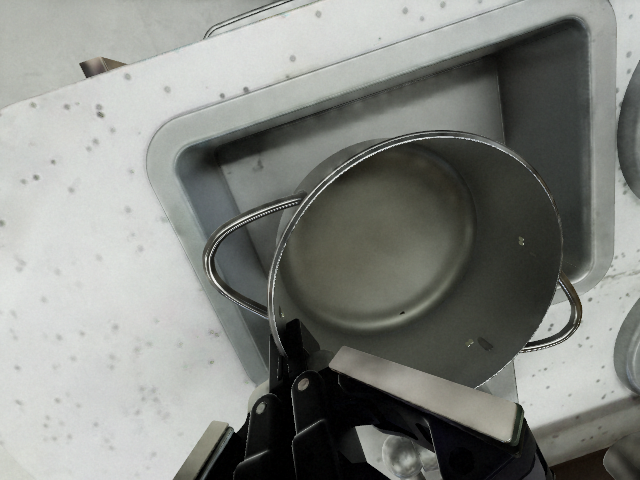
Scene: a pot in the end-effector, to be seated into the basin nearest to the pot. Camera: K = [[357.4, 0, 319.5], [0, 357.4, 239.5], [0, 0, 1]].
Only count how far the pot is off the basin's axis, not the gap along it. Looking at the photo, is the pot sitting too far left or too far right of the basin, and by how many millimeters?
Too far left, 20.8 mm

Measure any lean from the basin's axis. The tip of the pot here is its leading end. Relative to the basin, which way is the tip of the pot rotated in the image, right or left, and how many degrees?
Left, 3 degrees

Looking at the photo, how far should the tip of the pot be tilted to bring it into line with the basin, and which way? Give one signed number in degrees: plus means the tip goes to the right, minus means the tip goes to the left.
3°

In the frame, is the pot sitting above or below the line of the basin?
Below

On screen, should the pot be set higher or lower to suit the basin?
higher
